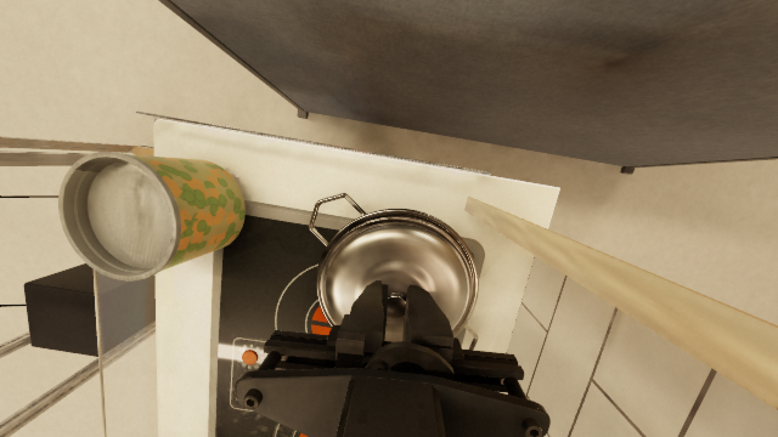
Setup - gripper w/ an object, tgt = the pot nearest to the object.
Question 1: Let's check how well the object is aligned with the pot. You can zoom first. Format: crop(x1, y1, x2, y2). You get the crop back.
crop(250, 167, 520, 437)
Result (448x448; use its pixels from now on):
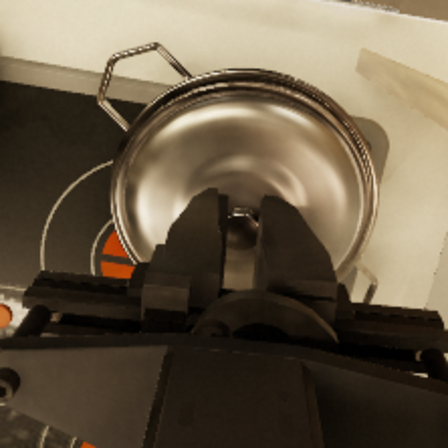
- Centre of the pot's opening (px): (243, 201)
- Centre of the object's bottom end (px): (241, 203)
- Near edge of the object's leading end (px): (239, 81)
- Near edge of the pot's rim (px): (241, 77)
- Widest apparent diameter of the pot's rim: 252 px
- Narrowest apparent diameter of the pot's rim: 232 px
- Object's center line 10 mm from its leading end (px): (241, 219)
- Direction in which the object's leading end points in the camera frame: [0.04, -0.26, 0.96]
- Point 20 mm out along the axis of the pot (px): (243, 230)
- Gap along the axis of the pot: 4.7 mm
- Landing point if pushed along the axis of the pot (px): (241, 197)
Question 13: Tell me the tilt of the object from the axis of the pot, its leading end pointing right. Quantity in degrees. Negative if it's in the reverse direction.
1
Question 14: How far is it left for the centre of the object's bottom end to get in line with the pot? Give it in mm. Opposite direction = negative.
-0.7
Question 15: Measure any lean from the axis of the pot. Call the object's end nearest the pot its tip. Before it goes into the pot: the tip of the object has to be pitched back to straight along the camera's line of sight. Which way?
Away from the lens
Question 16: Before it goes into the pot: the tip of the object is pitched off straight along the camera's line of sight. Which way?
Toward the lens
